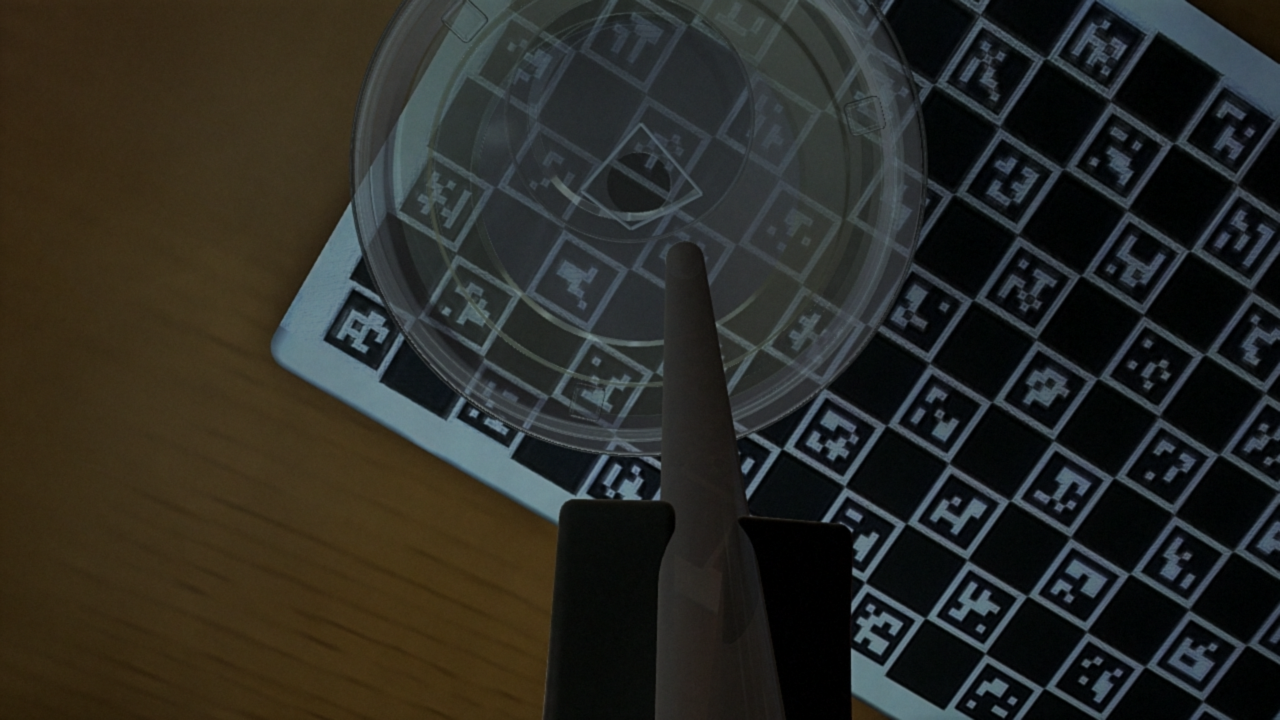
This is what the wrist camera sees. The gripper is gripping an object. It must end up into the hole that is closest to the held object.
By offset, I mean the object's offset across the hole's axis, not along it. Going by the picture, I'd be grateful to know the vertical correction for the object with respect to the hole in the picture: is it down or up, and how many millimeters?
Up, 7.4 mm
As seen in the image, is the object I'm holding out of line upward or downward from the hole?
downward
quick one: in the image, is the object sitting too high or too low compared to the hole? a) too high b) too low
b
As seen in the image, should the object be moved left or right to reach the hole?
Left
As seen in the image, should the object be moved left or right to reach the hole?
Left
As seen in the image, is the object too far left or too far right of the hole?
Too far right
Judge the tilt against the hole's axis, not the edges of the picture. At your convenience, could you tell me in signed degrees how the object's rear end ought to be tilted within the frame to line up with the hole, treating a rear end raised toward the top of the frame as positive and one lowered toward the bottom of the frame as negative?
-4.1°
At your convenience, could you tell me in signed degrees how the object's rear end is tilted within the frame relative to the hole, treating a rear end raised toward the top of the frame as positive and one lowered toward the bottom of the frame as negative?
+4.1°
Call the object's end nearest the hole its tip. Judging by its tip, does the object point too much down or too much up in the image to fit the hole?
down
